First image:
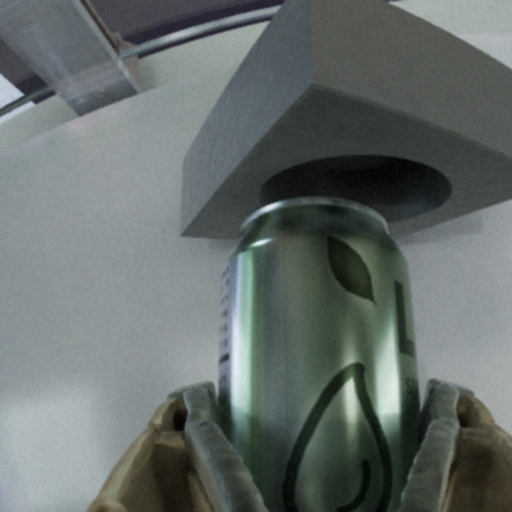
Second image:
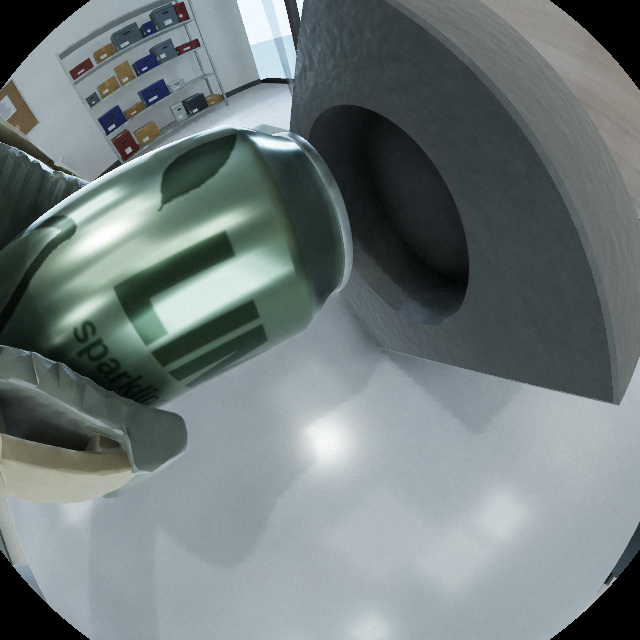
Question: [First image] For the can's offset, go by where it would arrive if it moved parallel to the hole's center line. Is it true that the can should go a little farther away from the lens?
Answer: Yes
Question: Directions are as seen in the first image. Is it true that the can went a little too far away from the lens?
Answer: No
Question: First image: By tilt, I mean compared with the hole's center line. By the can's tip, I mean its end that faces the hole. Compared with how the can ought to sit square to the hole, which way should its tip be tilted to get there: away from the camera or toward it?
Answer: Toward it
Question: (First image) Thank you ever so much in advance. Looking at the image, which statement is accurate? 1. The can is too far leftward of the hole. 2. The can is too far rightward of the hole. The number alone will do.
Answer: 1
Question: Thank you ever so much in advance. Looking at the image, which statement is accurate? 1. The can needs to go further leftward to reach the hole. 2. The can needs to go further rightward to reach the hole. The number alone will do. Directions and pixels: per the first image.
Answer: 2
